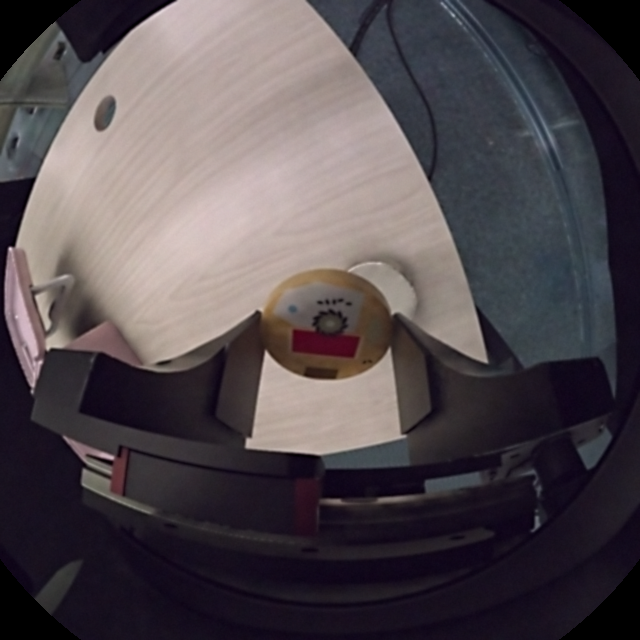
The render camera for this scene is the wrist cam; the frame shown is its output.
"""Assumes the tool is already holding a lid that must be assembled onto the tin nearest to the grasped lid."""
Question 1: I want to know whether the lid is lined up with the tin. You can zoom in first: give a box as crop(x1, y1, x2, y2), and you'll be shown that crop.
crop(210, 200, 480, 470)
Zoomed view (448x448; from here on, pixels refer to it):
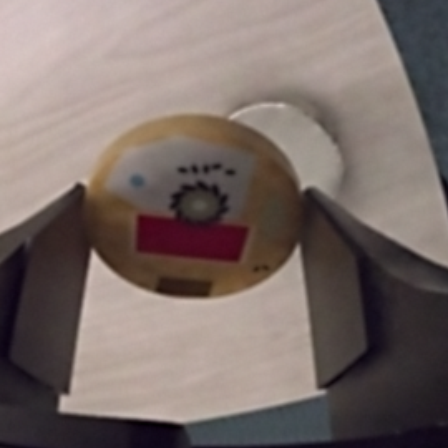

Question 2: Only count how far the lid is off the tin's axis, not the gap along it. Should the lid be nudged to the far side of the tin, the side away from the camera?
Yes

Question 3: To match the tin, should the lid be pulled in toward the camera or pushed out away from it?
Pushed out

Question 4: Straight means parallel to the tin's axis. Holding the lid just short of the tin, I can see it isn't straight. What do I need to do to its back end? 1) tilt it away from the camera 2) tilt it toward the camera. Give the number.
2

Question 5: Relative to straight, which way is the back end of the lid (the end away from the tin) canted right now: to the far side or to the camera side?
Far side

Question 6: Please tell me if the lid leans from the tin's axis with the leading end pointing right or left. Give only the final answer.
left
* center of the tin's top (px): (272, 172)
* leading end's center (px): (193, 210)
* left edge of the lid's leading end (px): (86, 198)
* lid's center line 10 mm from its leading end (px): (192, 231)
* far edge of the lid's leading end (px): (178, 280)
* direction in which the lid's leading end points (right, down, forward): [0.04, -0.62, 0.78]
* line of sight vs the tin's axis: 21.0°
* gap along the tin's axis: 69.9 mm
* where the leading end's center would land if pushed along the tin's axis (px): (221, 144)
